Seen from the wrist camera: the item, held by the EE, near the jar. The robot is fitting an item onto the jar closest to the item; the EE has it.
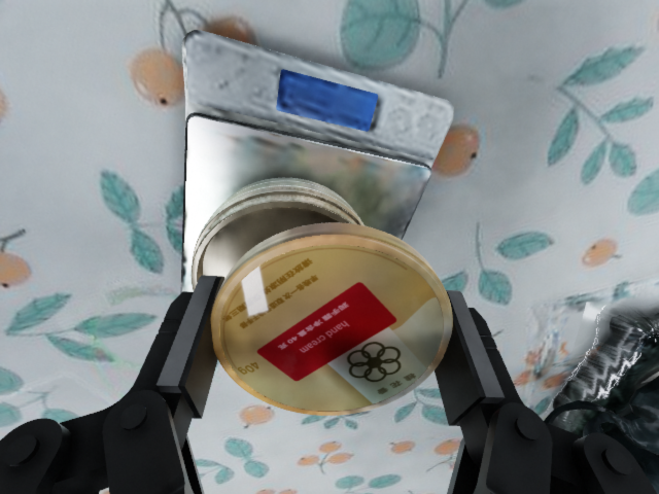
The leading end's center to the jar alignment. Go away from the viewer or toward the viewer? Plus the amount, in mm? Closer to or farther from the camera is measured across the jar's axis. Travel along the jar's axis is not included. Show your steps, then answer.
Leading end at (331, 325), jar at (287, 285)
Gap along the axis ≈ 23.4 mm
Pushed straight on, it lands at (324, 281)
Its miss has a component of 0.9 px toward the viewer
Scale that way ≈ 2.0 px/mm
Offset = 0.9 / 2.0 = 0.4 mm
=> Away, 0.4 mm

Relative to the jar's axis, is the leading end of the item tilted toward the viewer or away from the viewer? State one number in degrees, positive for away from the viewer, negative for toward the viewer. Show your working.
Leading end at (331, 325)
10 mm back along its center line: (332, 349)
If it were straight, that would be at (335, 350)
The difference has a component of 1.4 px toward the viewer
At about 2.22 px/mm, that's 1.4 / 2.22 = 0.6 mm
Its back end leans asin(0.6 / 10) = 3° that way, so its leading end points away from the viewer
=> 3

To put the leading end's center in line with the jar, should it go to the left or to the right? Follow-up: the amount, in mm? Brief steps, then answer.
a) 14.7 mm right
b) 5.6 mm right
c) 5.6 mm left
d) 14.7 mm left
Leading end at (331, 325), jar at (287, 285)
Gap along the axis ≈ 23.4 mm
Pushed straight on, it lands at (324, 281)
Its miss has a component of 37.5 px to the right
Scale that way ≈ 2.55 px/mm
Offset = 37.5 / 2.55 = 14.7 mm
=> d
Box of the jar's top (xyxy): [190, 200, 376, 348]
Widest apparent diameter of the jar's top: 187 px
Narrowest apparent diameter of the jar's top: 146 px
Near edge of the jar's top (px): (277, 200)
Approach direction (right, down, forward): [-0.11, -0.52, 0.85]
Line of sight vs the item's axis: 43°
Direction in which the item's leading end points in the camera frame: [-0.03, -0.47, 0.88]
